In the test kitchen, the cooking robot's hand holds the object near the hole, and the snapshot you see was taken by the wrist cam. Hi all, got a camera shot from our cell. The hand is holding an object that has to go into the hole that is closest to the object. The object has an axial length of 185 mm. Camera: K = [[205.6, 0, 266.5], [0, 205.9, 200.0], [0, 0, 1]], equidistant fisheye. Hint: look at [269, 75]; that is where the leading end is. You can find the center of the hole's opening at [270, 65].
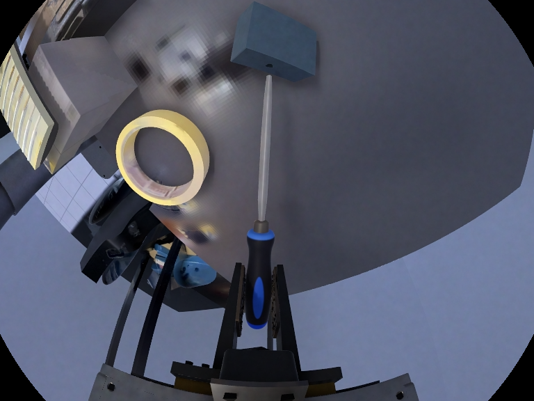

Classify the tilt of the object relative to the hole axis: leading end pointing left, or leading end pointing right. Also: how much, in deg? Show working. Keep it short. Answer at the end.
Leading end at [269, 75]
50 mm back along its center line: [264, 152]
If it were straight, that would be at [261, 151]
The difference has a component of 3.3 px right
At about 1.64 px/mm, that's 3.3 / 1.64 = 2.0 mm
Its back end leans asin(2.0 / 50) = 2° that way, so its leading end points left
So: 2 degrees left
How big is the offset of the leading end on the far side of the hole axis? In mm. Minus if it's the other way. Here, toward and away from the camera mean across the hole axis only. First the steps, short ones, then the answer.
Leading end at [269, 75], hole at [270, 65]
Gap along the axis ≈ 8.6 mm
Pushed straight in, it lands at [270, 64]
Its miss has a component of 1.3 px to the near side
Scale that way ≈ 0.66 px/mm
Offset = 1.3 / 0.66 = 2.0 mm
So: -2.0
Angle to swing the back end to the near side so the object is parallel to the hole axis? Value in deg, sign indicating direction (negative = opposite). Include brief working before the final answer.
If it were straight, the object would be seen about 66° from end-on
It's seen about 66° from end-on
Its back end leans 66 - 66 = 0°
So: 0
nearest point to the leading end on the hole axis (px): [269, 77]
